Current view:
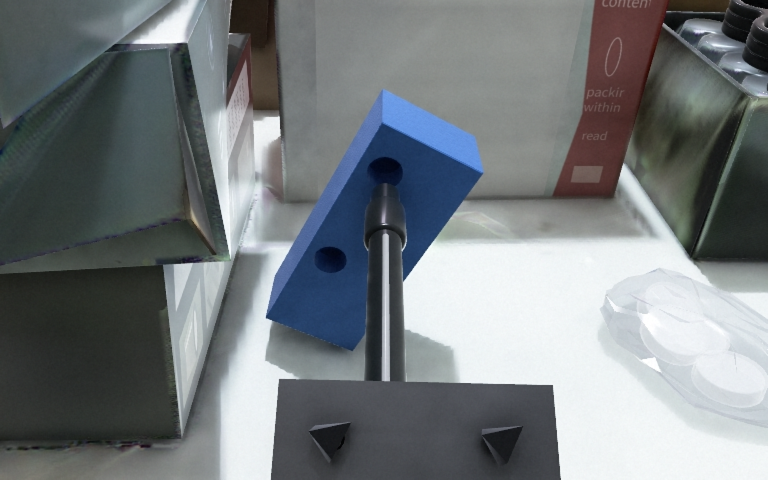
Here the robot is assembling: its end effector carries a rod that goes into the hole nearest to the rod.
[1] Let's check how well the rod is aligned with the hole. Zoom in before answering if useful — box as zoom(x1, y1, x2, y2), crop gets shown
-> zoom(320, 150, 450, 280)
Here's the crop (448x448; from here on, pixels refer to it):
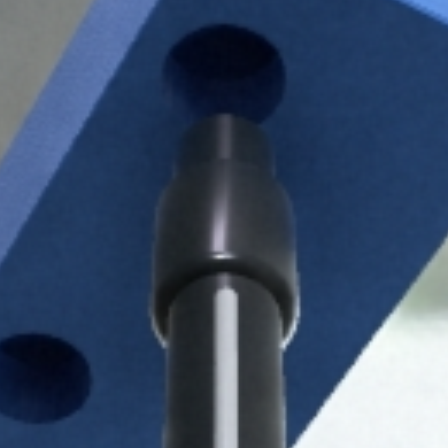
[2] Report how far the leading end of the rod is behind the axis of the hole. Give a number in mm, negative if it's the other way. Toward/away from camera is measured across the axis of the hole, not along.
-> 6
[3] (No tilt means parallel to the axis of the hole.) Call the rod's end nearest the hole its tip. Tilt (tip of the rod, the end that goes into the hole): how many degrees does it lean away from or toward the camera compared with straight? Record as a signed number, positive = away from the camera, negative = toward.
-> 2°
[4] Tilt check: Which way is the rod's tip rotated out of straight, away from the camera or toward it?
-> The tip is rotated 2° away from the camera.
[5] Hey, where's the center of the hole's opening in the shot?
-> (223, 80)
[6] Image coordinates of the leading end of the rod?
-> (224, 153)
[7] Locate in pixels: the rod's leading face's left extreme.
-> (174, 153)
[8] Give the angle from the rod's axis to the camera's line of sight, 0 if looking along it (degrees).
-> 30 deg
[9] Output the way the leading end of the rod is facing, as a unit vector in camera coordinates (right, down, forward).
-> [0.00, -0.56, 0.83]
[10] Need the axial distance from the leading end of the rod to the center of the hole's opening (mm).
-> 9 mm
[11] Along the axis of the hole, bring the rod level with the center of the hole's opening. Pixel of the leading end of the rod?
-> (224, 120)
